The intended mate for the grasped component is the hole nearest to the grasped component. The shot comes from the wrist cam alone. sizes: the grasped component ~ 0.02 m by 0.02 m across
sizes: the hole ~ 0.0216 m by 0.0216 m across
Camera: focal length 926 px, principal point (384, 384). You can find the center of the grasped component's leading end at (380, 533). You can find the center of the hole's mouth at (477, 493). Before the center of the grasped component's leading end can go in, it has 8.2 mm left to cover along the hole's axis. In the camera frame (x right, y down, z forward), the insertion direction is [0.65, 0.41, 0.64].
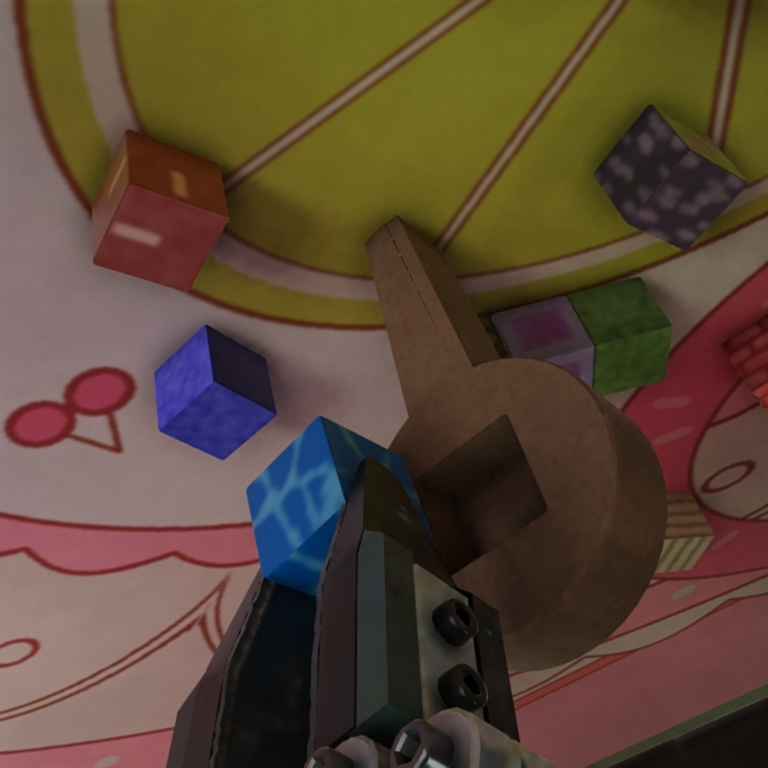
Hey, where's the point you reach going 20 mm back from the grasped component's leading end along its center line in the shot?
(290, 494)
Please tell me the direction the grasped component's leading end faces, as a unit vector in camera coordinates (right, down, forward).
[0.70, 0.40, 0.59]
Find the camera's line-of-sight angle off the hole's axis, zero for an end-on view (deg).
42°
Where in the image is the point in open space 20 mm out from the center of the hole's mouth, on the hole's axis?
(402, 451)
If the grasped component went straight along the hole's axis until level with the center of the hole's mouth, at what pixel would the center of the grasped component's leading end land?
(411, 547)
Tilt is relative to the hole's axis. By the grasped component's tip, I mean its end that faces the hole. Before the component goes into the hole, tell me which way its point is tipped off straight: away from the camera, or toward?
Toward
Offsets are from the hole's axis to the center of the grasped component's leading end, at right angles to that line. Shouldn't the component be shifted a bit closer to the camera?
Yes
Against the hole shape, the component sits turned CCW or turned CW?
CCW
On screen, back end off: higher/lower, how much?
Lower, 2°
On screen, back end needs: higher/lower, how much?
Higher, 2°
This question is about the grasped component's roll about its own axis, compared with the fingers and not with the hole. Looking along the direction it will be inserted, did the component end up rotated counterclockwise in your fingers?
Yes
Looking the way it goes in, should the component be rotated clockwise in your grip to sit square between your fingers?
Yes
